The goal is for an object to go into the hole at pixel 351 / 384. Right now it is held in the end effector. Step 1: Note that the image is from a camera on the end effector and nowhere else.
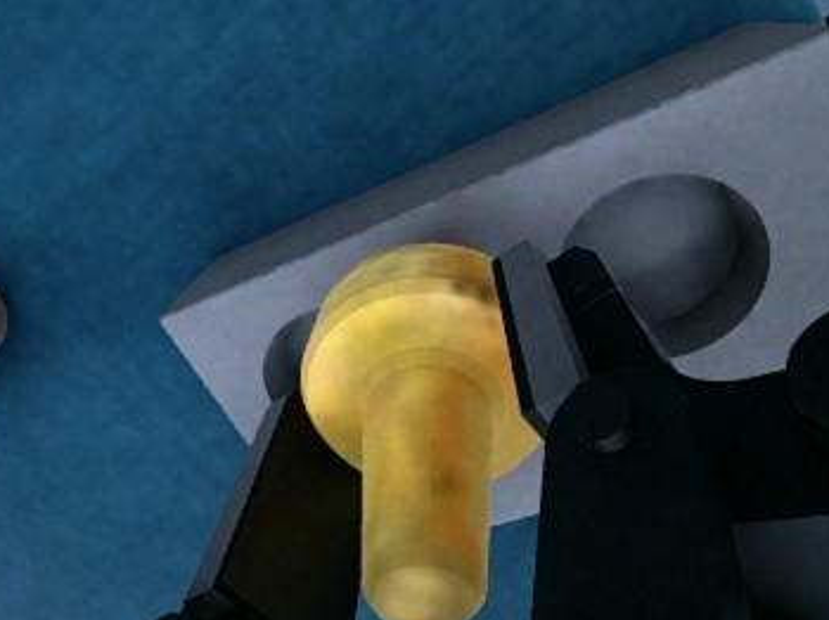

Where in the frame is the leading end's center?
(432, 345)
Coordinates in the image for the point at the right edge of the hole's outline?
(440, 403)
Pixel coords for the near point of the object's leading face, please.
(458, 242)
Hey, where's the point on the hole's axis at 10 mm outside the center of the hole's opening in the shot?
(343, 413)
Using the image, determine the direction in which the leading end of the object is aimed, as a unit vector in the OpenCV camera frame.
[0.05, -0.37, 0.93]
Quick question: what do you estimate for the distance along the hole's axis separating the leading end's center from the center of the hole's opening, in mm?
22.7 mm
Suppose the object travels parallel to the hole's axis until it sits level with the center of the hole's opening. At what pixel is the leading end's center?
(438, 286)
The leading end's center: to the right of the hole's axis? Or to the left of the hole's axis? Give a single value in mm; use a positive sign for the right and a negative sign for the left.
14.5
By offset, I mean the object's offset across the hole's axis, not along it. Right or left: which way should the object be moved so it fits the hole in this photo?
left
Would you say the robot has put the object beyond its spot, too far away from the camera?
No
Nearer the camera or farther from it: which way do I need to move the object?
Farther from it.
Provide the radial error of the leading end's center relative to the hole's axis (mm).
33.9 mm
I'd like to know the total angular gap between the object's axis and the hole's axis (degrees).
1.0°
